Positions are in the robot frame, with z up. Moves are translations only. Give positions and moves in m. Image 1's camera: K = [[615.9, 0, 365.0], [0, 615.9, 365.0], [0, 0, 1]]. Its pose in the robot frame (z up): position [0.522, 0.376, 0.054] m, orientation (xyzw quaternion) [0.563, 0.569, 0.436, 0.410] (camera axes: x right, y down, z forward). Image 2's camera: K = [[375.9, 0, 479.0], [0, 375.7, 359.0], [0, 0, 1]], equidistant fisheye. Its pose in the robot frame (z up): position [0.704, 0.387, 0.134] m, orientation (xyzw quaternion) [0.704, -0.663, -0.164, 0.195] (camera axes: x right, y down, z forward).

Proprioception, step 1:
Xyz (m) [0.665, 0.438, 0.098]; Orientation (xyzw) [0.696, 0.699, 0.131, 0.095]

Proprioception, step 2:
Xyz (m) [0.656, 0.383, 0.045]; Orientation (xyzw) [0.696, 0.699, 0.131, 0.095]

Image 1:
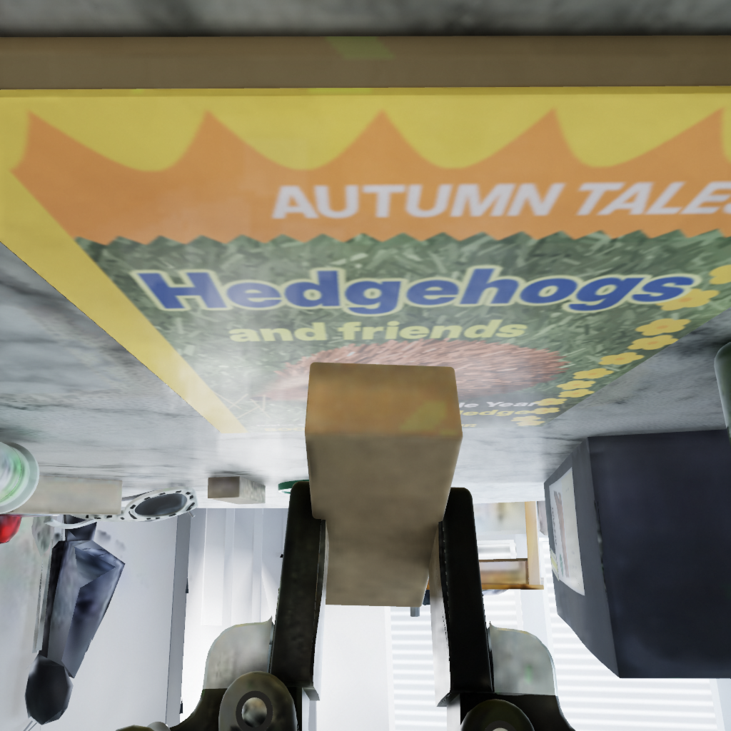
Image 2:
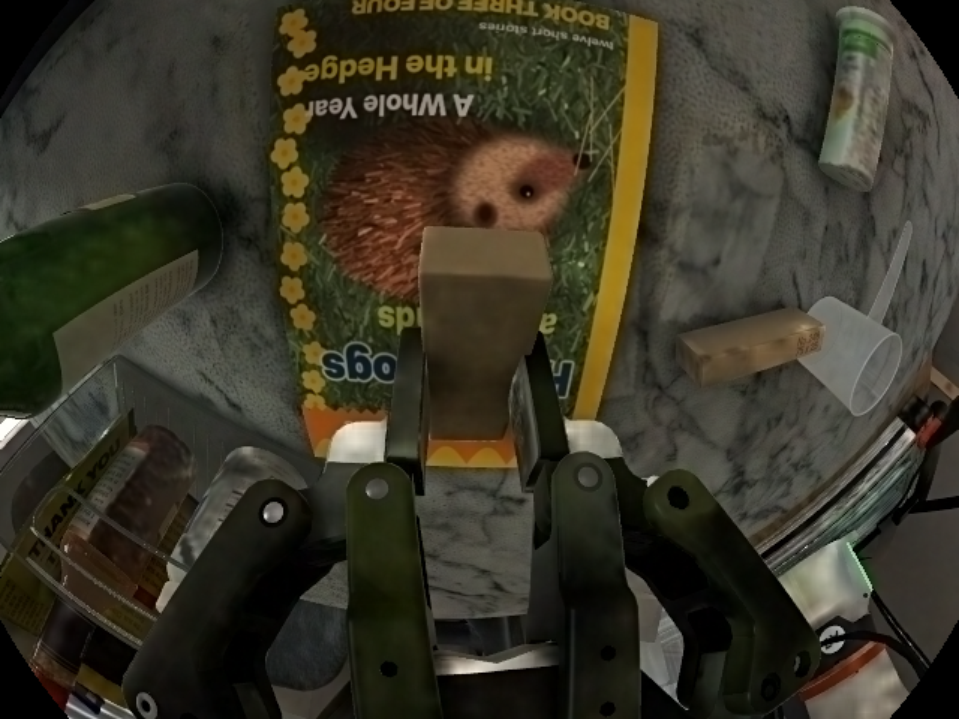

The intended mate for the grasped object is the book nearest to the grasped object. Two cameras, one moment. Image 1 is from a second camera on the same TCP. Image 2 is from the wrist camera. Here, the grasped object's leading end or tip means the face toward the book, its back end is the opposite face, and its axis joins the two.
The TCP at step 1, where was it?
[0.665, 0.438, 0.098]
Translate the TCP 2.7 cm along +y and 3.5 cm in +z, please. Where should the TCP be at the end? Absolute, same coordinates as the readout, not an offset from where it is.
[0.656, 0.410, 0.080]
